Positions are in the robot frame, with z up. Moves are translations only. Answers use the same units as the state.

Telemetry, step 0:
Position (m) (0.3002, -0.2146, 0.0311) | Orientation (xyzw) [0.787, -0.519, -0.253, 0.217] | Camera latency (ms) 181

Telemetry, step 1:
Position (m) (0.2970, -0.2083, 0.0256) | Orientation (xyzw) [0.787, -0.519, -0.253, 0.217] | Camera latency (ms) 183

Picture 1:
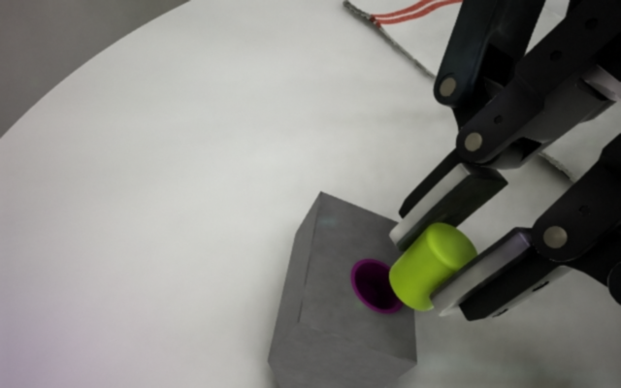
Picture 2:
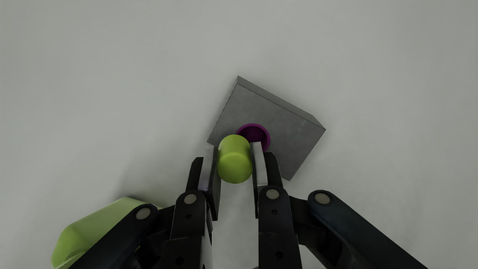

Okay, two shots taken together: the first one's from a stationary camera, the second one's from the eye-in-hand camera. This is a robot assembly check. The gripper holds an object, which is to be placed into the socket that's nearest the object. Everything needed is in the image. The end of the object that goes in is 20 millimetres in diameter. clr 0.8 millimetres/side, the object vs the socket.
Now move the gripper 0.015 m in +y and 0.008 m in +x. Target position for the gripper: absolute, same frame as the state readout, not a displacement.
(0.3050, -0.1933, 0.0256)
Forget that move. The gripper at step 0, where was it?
(0.3002, -0.2146, 0.0311)
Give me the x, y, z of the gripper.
(0.2970, -0.2083, 0.0256)
